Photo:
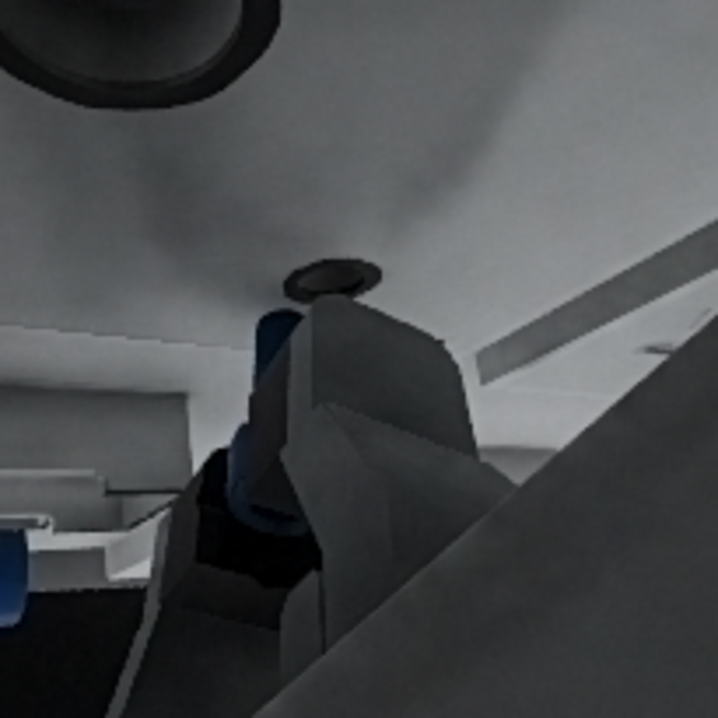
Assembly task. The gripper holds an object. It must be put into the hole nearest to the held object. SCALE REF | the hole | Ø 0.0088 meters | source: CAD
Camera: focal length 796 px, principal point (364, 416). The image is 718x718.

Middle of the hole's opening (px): (331, 282)
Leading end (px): (286, 332)
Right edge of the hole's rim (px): (366, 277)
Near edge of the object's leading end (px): (283, 307)
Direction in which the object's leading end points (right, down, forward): [-0.06, -0.72, 0.69]
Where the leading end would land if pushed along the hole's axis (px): (283, 305)
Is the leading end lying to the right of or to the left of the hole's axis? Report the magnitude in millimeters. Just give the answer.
Left, 6.8 mm
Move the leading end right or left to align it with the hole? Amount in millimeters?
Right, 6.8 mm
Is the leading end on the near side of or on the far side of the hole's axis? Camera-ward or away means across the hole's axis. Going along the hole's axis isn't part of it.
Far side
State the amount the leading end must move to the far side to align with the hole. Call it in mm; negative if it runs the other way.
-5.1
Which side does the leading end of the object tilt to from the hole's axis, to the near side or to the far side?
Far side
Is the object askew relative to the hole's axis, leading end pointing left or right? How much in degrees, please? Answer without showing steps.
Right, 4°
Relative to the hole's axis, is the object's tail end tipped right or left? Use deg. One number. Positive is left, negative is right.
+4
